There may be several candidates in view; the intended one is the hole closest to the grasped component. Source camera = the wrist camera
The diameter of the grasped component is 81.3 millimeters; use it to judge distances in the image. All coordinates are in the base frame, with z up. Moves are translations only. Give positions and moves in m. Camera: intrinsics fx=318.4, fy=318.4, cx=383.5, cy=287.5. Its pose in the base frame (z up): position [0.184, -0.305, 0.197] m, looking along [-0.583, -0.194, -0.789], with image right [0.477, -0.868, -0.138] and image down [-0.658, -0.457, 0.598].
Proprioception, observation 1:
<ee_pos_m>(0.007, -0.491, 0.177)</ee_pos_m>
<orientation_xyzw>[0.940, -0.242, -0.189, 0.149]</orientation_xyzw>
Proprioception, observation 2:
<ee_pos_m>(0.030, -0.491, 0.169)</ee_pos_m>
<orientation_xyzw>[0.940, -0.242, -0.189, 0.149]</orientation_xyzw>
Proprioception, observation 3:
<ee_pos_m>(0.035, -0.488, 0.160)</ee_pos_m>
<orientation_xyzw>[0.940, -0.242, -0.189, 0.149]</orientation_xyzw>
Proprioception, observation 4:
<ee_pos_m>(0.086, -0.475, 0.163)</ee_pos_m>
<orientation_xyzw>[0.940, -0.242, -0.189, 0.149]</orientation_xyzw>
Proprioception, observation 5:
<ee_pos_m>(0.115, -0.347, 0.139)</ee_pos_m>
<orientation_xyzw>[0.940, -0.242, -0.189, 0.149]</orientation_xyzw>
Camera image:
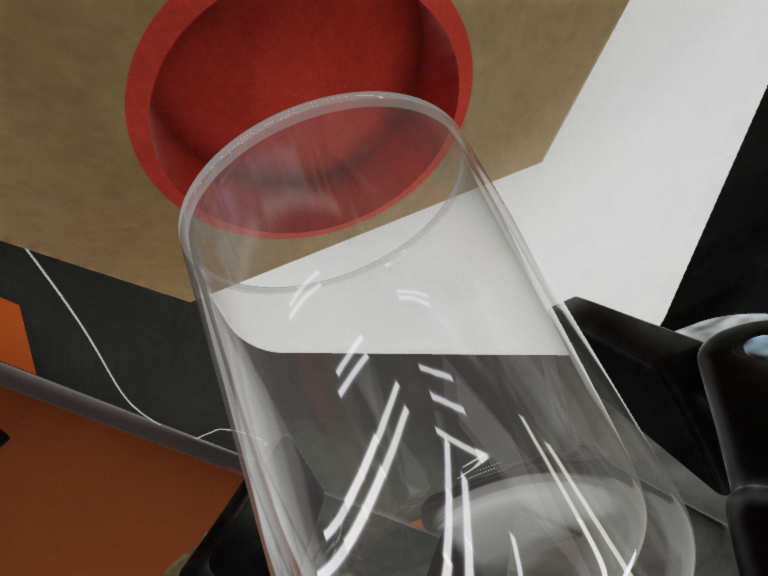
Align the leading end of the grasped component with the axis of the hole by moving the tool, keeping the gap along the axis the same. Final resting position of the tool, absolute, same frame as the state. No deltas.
(0.123, -0.346, 0.142)
